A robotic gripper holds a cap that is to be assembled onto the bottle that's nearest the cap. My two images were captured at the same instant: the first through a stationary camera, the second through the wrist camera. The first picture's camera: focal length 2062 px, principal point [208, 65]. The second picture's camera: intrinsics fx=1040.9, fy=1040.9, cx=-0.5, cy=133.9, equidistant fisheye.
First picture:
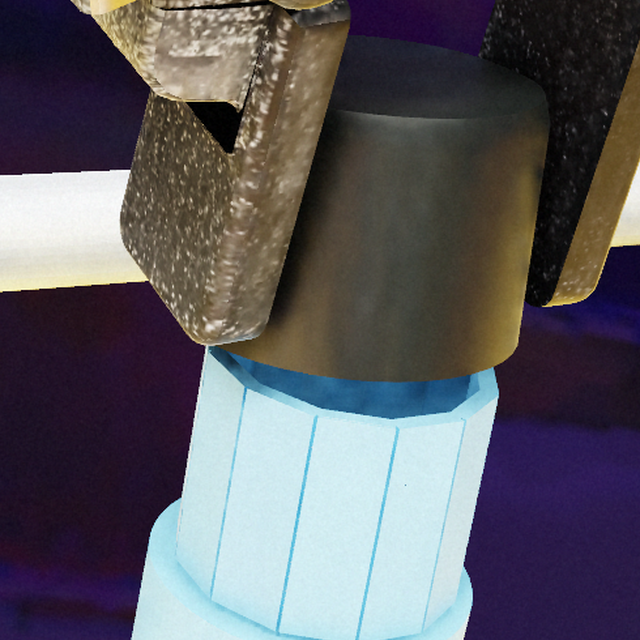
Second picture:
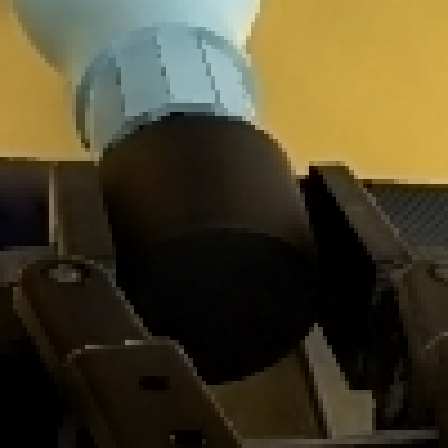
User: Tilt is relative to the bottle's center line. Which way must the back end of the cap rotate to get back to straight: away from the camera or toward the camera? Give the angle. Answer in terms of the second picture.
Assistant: Toward the camera, 6°
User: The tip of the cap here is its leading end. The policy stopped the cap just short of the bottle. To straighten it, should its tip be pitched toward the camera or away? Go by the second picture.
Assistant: Its tip should be pitched away from the camera.
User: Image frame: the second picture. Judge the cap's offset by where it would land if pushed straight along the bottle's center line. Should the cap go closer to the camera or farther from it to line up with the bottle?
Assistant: Closer
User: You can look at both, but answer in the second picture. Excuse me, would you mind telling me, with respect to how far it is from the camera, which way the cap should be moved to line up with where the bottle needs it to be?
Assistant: Nearer the camera
